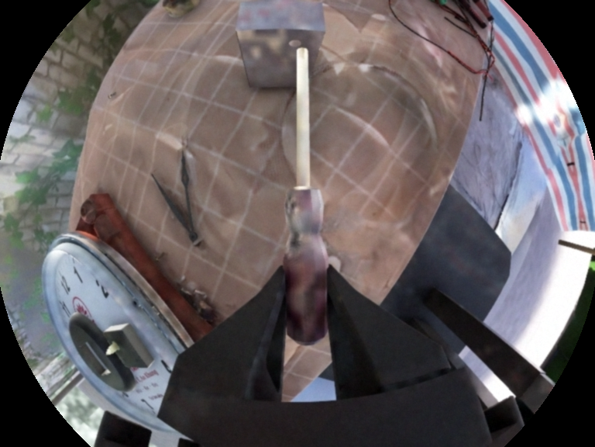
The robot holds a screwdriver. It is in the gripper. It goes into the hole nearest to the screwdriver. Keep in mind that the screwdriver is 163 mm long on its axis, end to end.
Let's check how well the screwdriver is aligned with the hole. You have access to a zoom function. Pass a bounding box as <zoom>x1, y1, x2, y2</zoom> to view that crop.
<zoom>250, 10, 350, 110</zoom>
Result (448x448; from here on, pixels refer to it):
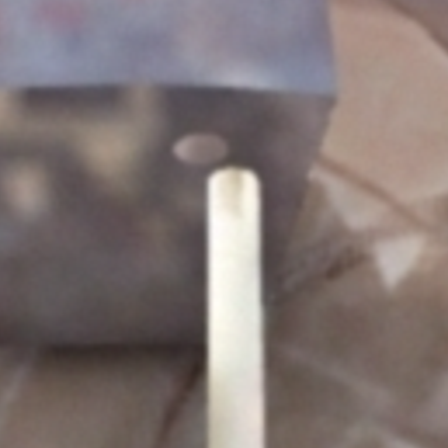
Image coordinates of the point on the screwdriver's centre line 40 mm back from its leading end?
(247, 441)
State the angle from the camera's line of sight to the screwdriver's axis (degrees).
49.1 deg
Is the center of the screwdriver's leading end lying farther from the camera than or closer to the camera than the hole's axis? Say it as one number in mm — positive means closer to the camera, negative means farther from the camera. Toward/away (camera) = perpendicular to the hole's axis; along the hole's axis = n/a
+3.9
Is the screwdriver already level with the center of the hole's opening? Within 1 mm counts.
No
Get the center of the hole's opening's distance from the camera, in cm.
14.2 cm
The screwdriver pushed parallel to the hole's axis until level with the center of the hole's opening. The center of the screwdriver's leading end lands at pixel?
(231, 131)
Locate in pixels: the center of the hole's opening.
(201, 149)
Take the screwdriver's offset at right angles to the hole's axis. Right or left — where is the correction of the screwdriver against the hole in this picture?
Left
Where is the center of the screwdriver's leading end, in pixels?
(233, 182)
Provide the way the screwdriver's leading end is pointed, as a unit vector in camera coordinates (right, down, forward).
[-0.03, -0.99, -0.11]
